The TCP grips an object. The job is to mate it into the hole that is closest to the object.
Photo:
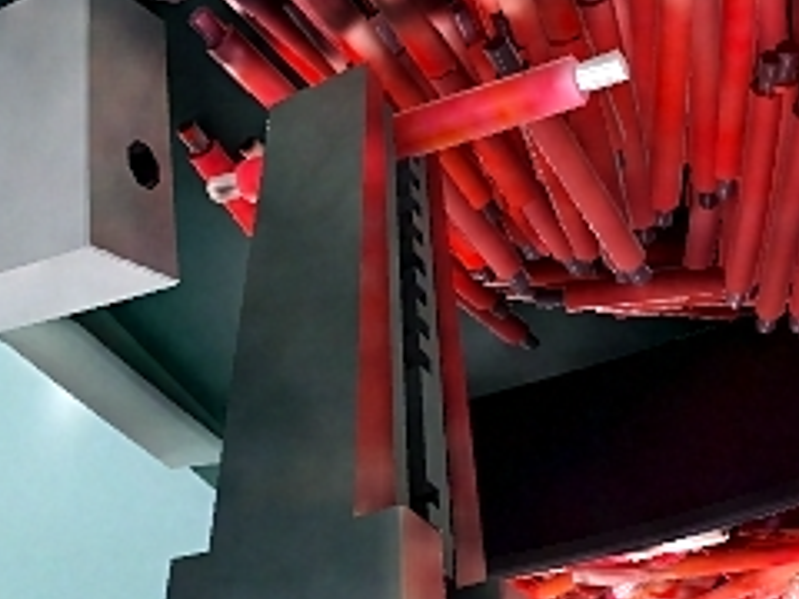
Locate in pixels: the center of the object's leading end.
(213, 191)

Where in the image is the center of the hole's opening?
(143, 164)

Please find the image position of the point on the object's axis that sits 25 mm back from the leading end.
(394, 139)

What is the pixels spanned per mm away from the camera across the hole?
4.2

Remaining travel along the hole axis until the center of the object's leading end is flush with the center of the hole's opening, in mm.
11 mm

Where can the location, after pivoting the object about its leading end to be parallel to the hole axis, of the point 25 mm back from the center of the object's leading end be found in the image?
(397, 123)

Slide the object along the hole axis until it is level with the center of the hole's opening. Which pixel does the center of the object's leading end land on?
(140, 215)

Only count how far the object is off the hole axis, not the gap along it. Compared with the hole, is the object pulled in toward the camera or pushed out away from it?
Pulled in

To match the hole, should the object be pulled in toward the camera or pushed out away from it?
Pushed out

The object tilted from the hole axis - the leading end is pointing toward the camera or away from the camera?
Away

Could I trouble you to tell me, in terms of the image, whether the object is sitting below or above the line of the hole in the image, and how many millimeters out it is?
Below, 6 mm

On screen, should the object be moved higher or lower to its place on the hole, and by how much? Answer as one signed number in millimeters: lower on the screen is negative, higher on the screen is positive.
+6 mm

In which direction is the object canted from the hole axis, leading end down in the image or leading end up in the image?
Up

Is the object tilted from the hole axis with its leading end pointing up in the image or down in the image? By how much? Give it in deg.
Up, 3.1 degrees
